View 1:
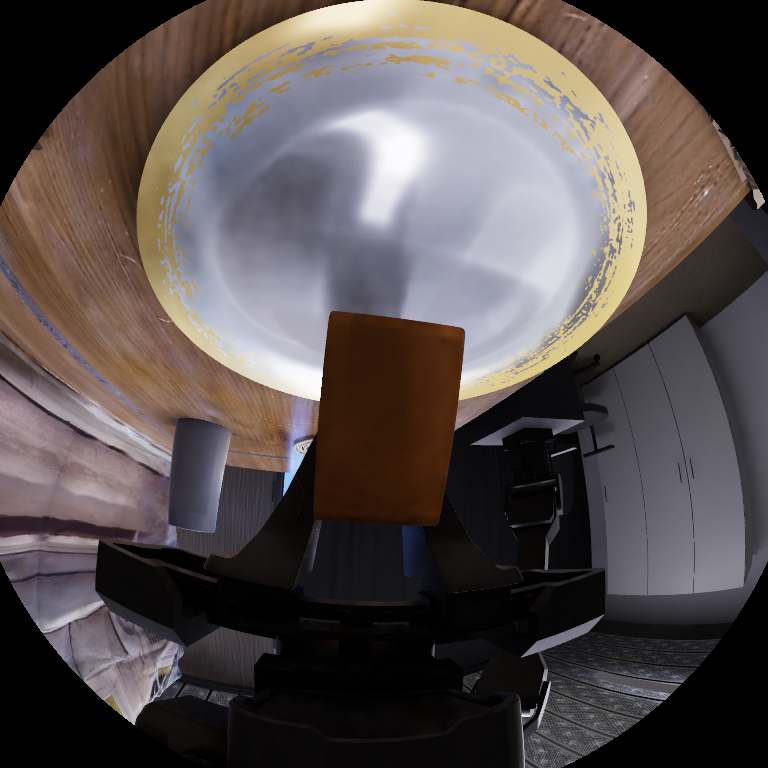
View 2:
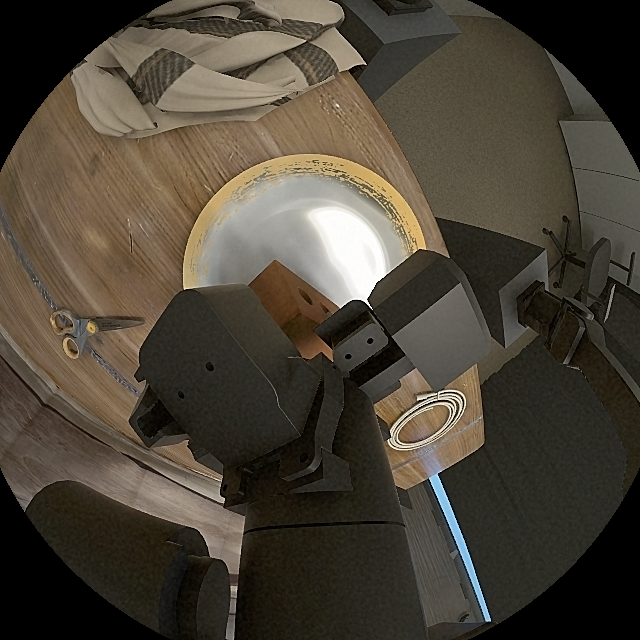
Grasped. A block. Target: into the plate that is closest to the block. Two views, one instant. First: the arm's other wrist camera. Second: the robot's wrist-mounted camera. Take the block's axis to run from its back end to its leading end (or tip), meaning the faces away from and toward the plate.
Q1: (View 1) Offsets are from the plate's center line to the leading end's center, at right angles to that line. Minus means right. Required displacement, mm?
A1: -7 mm
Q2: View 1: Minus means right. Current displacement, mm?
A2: 7 mm
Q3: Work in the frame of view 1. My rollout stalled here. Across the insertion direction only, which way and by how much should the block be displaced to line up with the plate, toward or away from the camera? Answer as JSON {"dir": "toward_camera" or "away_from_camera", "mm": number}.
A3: {"dir": "away_from_camera", "mm": 12}
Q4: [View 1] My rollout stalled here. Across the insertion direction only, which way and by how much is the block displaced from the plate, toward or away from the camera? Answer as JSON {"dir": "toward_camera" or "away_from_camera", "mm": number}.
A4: {"dir": "toward_camera", "mm": 12}
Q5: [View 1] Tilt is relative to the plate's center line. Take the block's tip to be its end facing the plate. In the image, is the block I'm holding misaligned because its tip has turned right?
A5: Yes
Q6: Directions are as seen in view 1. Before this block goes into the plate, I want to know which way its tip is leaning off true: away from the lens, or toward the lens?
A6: Toward the lens
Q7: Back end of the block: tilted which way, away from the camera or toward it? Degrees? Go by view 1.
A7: Away from the camera, 28°
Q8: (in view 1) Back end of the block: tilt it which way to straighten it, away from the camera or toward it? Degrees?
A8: Toward the camera, 28°
